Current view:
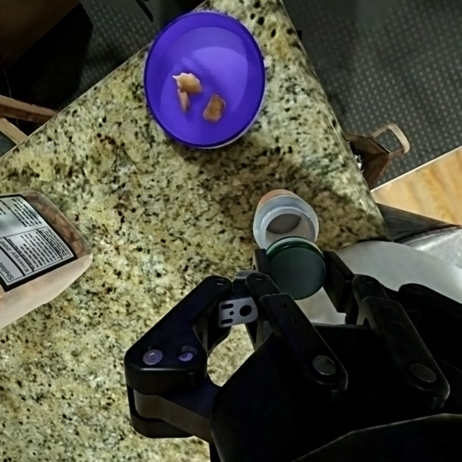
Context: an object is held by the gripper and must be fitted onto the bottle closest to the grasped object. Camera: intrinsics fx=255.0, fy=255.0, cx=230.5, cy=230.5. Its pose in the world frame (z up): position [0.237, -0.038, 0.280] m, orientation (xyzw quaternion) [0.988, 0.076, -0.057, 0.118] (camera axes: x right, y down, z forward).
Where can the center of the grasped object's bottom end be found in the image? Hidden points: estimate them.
(291, 263)
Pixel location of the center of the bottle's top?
(287, 235)
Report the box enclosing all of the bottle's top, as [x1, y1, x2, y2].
[260, 208, 315, 260]
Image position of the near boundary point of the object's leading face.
(283, 237)
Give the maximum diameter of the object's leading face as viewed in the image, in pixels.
61
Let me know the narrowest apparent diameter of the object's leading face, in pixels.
53
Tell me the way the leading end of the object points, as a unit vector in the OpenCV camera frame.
[0.04, -0.33, 0.94]
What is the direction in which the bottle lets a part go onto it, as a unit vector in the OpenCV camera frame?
[0.13, -0.22, 0.97]
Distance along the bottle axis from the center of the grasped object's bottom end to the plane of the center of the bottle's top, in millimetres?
Unclear when looking along the axis: roughly 0 to 19 mm. A look from the side would help.
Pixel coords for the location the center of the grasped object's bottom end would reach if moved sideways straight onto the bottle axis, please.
(289, 240)
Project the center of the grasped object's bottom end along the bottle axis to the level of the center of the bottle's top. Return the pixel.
(289, 257)
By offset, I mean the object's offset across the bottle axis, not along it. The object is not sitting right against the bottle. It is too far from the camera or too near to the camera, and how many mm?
Too far from the camera, by 15.8 mm.
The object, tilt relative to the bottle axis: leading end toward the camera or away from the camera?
Toward
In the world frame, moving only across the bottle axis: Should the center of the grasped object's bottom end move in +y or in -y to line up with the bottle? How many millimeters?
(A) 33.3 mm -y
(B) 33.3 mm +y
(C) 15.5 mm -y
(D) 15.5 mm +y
D
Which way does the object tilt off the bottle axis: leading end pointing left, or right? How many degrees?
3° left
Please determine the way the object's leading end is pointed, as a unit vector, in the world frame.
[-0.10, 0.09, -0.99]
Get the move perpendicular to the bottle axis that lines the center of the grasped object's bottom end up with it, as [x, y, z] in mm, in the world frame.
[-4.3, 15.5, 0.0]
